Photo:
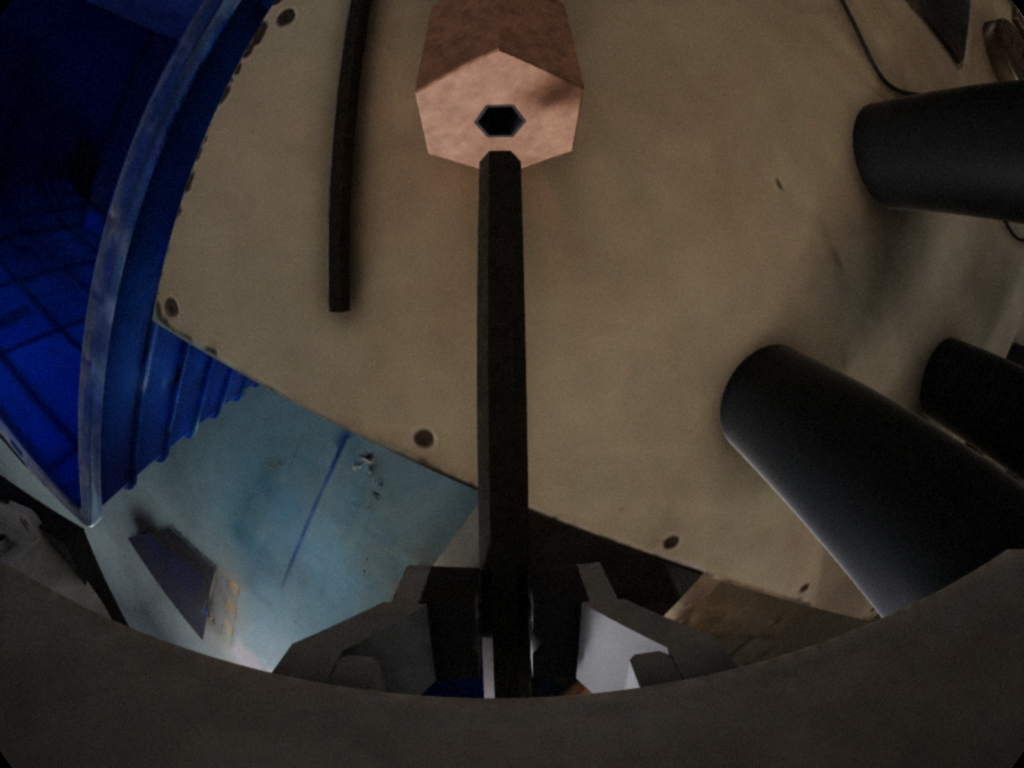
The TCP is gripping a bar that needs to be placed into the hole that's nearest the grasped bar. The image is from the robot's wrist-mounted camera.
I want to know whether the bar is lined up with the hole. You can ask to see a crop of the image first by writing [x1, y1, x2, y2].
[410, 60, 630, 280]
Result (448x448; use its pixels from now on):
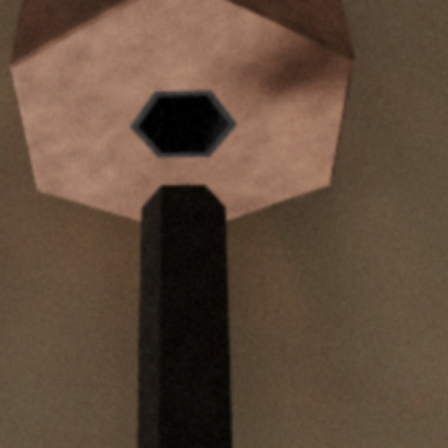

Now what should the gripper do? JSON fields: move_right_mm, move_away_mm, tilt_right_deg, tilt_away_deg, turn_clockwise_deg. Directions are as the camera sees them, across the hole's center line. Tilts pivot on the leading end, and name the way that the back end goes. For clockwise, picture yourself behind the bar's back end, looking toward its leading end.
{"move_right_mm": 0.2, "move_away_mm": 0.0, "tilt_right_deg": 1, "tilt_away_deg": -5, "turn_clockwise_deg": 0}

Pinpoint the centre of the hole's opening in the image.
[183, 125]

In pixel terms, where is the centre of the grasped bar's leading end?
[183, 206]

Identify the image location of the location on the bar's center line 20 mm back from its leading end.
[184, 345]

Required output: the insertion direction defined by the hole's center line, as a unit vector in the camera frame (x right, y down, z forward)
[-0.03, -0.97, 0.22]

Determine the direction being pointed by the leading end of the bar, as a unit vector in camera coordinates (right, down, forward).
[-0.01, -0.99, 0.15]

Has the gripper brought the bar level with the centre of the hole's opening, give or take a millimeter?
No

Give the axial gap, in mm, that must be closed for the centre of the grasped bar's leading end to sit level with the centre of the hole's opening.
15.3 mm

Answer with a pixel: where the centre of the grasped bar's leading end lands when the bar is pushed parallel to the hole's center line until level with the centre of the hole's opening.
[182, 125]

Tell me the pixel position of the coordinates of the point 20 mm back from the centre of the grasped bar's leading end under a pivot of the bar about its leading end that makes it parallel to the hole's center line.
[186, 338]

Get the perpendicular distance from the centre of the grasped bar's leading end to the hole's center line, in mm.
0.2 mm
